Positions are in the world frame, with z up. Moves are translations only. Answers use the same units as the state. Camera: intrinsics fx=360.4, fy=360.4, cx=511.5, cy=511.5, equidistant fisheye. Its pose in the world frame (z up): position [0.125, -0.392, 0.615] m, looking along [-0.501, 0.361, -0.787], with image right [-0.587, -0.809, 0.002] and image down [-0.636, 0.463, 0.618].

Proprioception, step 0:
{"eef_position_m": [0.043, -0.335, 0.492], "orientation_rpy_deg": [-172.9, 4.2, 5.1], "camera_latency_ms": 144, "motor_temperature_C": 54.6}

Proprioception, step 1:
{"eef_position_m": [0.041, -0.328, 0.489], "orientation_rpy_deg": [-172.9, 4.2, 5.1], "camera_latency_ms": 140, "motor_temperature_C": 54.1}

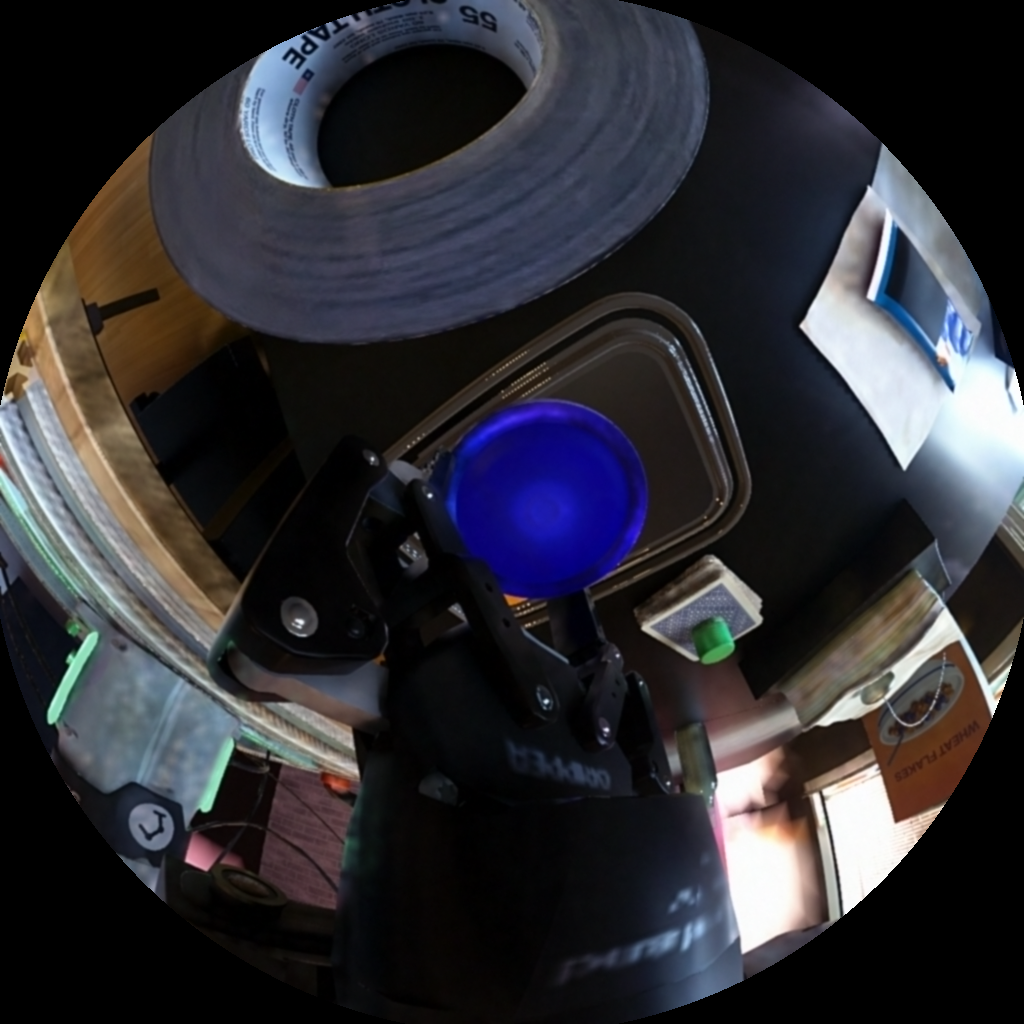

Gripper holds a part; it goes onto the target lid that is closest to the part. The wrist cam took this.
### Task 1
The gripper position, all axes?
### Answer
[0.041, -0.328, 0.489]
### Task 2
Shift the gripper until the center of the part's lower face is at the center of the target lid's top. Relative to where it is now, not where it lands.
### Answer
[-0.014, 0.001, -0.012]
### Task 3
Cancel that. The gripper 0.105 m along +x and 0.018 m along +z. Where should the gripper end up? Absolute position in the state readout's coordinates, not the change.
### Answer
[0.146, -0.328, 0.507]
